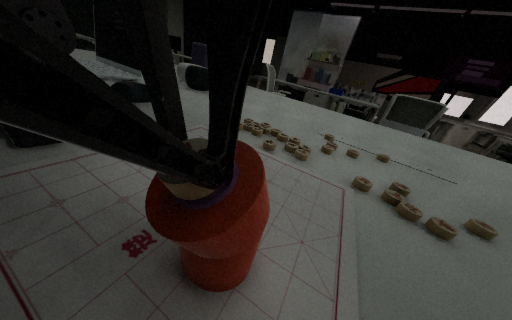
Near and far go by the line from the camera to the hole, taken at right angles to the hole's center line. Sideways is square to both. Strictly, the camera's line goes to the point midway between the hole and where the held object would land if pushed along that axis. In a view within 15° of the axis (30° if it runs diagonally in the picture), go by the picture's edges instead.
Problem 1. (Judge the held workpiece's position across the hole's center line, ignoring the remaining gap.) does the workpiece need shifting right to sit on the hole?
yes
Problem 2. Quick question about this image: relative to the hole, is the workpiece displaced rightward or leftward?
It's displaced leftward.
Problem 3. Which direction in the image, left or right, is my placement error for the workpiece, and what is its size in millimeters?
Left, 2.2 mm
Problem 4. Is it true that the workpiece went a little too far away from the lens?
No
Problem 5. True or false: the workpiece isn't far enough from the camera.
True
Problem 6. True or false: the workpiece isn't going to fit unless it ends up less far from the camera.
False
